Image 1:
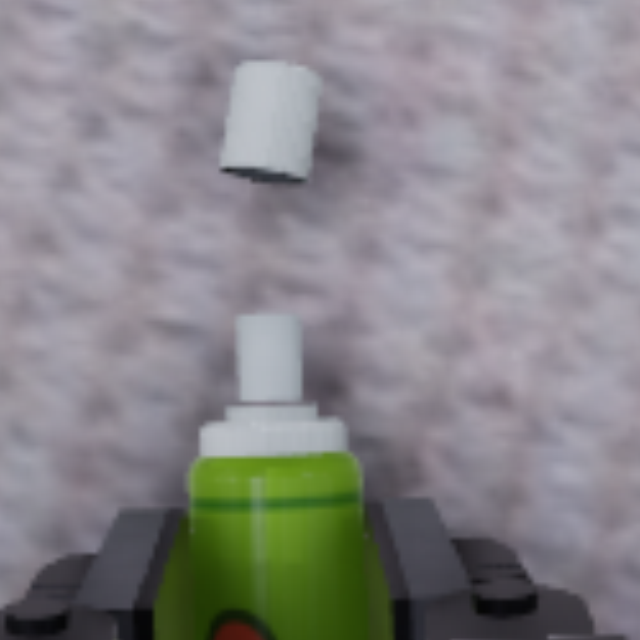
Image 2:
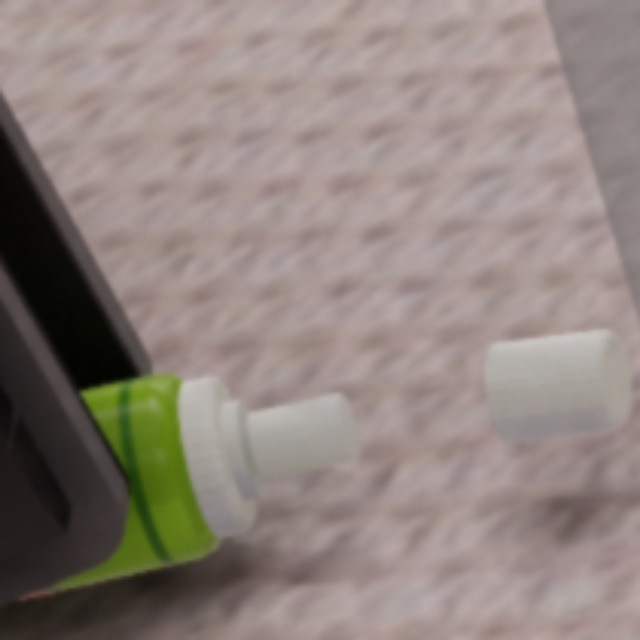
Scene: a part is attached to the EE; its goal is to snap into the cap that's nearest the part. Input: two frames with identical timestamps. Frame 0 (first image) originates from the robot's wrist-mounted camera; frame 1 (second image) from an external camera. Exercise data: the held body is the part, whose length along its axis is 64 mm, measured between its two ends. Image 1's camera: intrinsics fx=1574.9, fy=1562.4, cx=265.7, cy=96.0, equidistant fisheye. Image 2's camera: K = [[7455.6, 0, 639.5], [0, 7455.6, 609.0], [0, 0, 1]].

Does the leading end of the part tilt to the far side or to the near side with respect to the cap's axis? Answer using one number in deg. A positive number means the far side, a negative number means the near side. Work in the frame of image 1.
-1
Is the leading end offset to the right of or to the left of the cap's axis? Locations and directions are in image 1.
Right
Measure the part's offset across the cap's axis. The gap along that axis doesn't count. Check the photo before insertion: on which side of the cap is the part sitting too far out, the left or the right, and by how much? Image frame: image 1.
The right, 2.6 mm
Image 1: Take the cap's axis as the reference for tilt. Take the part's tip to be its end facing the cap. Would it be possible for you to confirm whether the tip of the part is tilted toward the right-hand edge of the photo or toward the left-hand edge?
It is tilted toward the left-hand edge.
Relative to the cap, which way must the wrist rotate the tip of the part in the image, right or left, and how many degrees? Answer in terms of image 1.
Right, 11 degrees
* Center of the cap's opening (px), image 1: (263, 175)
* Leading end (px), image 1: (268, 315)
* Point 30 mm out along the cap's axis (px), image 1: (221, 461)
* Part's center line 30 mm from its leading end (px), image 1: (280, 604)
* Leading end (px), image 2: (349, 426)
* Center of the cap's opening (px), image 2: (502, 392)
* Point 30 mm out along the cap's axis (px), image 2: (198, 431)
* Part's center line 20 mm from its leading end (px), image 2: (142, 474)
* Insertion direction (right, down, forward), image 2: [0.95, -0.11, -0.30]
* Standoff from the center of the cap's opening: 14.4 mm
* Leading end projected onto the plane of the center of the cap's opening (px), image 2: (496, 407)
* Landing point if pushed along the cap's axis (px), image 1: (288, 178)
